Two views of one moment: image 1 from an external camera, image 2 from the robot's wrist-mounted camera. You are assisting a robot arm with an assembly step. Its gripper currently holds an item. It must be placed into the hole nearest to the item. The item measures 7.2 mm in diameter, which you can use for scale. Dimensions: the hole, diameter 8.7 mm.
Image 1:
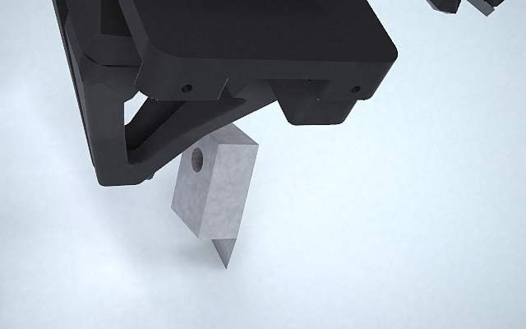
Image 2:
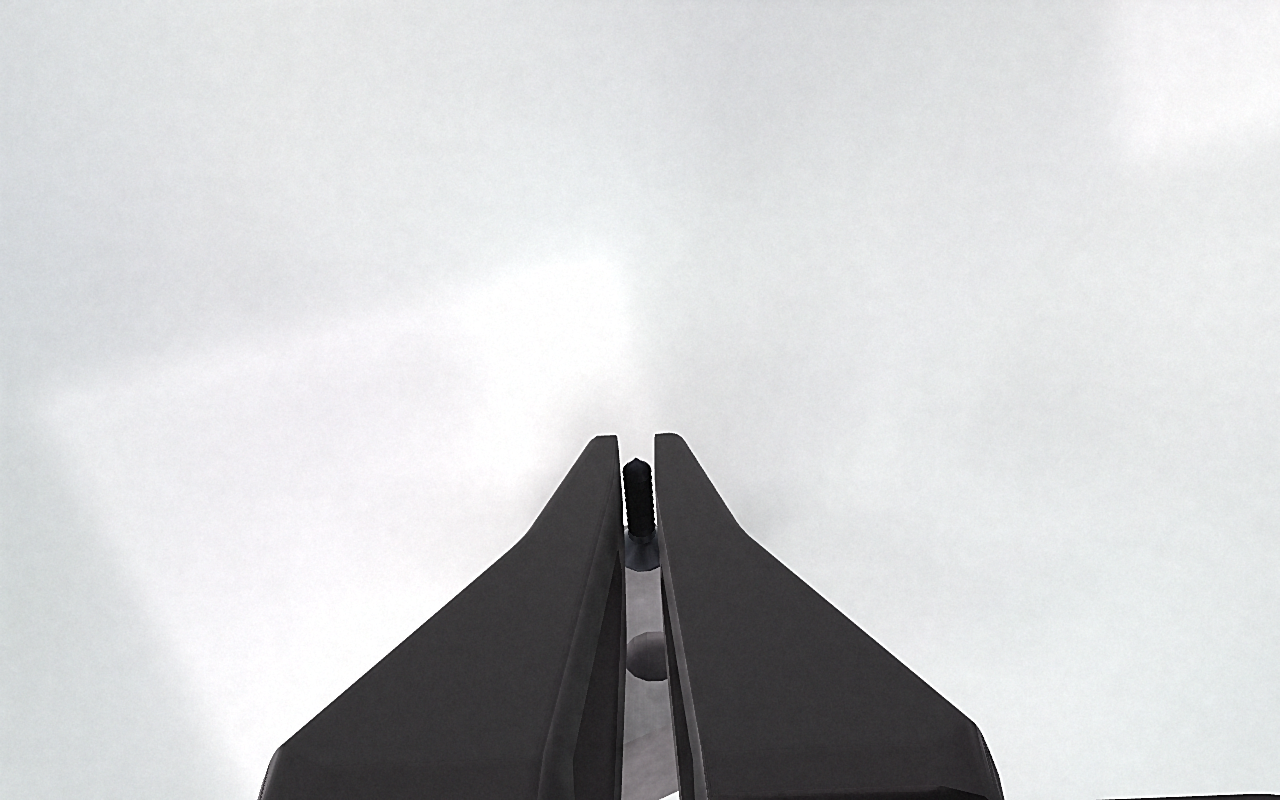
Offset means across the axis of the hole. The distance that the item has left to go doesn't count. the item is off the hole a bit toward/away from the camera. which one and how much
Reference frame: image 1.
away, 3 mm

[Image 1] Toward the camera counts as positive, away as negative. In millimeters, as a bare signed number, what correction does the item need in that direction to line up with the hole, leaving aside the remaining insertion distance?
3

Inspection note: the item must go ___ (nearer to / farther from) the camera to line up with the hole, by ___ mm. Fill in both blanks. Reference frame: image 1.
Nearer to, 3 mm

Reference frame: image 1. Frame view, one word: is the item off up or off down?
down

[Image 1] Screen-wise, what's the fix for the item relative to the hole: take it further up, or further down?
Take it further up on the screen.

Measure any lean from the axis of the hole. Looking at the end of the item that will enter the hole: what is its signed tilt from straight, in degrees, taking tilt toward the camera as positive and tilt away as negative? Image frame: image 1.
-7.3°

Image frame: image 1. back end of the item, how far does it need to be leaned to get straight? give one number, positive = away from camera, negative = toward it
+7.3°

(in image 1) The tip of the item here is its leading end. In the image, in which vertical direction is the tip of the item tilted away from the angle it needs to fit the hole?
Down
